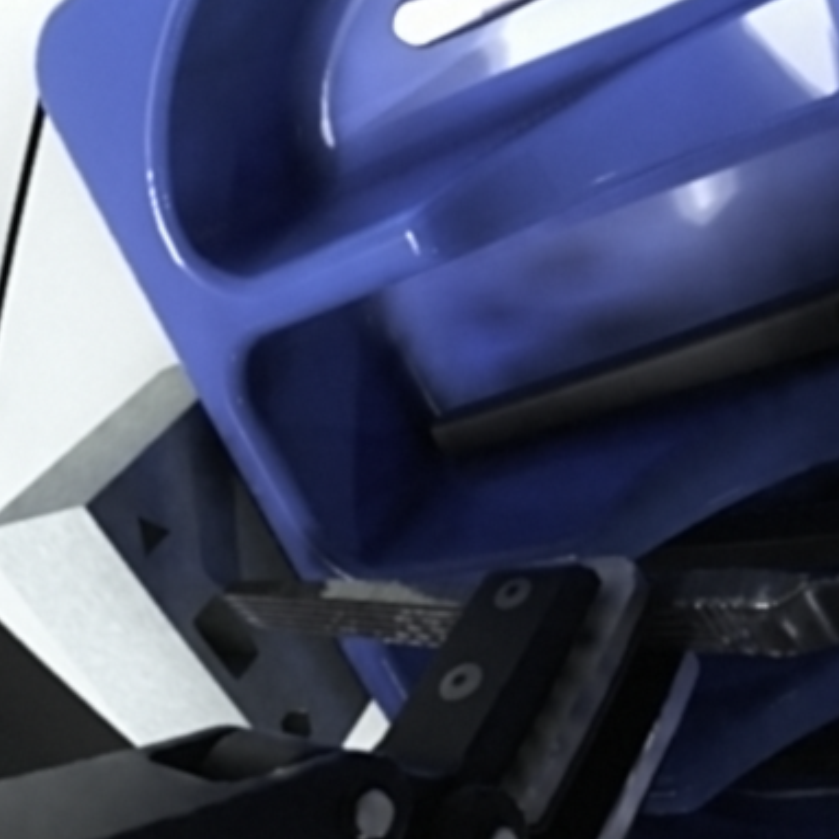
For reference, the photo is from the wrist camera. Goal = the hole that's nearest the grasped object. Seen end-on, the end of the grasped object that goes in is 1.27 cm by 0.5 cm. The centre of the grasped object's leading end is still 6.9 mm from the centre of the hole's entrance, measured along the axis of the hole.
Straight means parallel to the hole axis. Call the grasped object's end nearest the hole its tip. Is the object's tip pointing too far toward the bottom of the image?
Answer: No
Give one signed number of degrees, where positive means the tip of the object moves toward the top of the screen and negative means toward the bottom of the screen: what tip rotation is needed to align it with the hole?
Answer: -6
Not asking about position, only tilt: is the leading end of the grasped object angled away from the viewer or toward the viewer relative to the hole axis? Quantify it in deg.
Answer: Away, 8°
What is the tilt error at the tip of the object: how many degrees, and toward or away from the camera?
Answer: 8° away from the camera
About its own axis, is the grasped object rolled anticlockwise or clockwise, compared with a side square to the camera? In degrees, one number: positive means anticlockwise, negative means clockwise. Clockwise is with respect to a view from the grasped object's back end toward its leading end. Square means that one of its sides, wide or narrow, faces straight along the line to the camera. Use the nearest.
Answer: -34
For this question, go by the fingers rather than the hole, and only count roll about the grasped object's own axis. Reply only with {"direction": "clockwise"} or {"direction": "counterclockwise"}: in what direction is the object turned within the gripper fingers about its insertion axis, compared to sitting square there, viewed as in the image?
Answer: {"direction": "counterclockwise"}
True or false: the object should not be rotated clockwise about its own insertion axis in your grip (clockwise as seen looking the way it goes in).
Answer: False
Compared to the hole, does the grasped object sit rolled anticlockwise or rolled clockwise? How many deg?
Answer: Anticlockwise, 10°
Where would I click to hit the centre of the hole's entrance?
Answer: [227, 637]
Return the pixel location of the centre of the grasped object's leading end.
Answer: [242, 603]
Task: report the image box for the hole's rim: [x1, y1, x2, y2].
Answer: [193, 594, 258, 679]
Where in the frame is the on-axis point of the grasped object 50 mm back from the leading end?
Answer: [402, 613]
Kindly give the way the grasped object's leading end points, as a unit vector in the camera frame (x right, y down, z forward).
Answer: [-0.57, 0.21, 0.79]
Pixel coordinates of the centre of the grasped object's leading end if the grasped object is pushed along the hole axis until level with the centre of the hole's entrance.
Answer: [221, 605]
